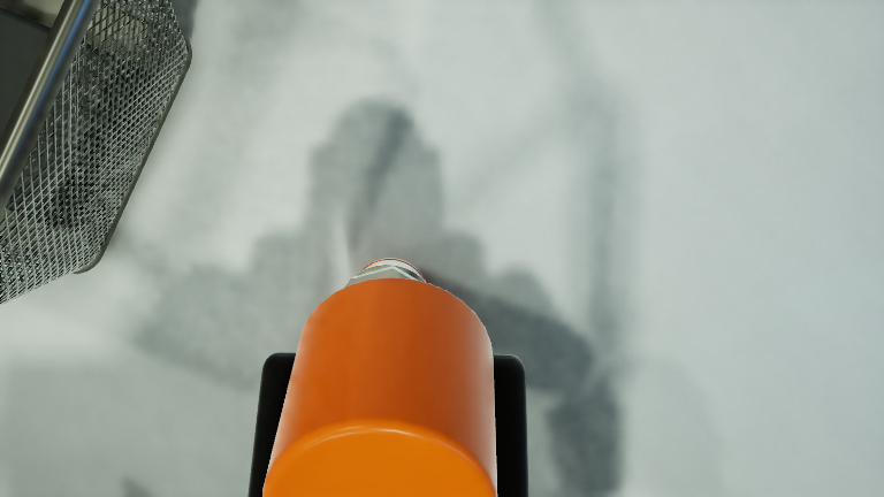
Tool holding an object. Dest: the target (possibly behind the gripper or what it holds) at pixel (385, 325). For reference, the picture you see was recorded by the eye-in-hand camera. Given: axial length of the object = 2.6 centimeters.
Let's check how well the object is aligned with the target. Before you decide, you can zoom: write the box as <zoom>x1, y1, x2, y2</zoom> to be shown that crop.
<zoom>160, 117, 540, 497</zoom>
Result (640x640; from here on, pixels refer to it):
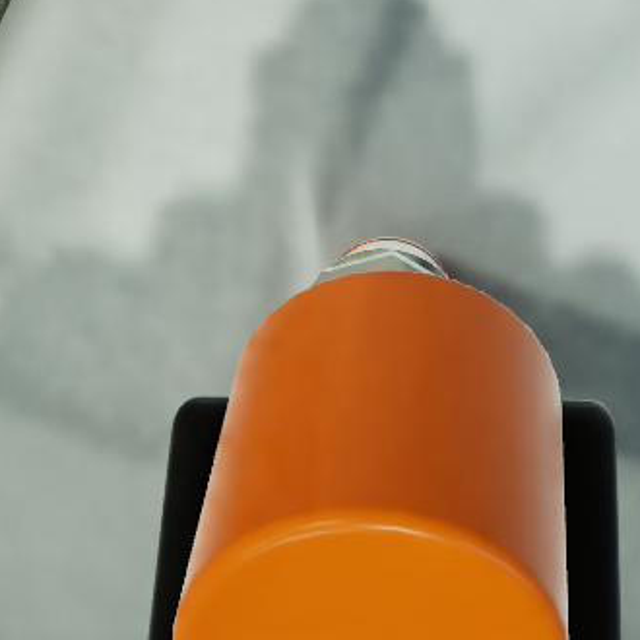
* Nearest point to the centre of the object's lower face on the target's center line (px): (367, 391)
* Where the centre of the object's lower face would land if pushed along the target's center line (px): (402, 356)
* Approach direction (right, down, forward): [-0.04, 0.01, 1.00]
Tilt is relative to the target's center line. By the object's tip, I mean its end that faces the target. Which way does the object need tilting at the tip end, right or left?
Left
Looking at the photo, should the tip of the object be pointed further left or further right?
It should be pointed further left.
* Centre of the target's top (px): (380, 350)
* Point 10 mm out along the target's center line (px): (377, 358)
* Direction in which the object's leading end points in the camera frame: [0.03, -0.53, 0.85]
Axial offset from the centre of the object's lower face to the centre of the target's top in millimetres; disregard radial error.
Unclear from nearly end-on: probably 30 to 47 mm. A look from the side would help.
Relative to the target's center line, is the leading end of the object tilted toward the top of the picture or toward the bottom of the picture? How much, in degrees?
Up, 32°
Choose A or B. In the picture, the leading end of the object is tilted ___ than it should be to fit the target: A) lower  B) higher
B
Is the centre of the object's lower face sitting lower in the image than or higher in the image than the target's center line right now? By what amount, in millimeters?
Lower, 1 mm
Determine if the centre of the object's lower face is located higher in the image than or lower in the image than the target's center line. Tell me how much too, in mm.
Lower, 1 mm
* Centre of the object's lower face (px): (397, 399)
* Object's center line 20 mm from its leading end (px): (377, 593)
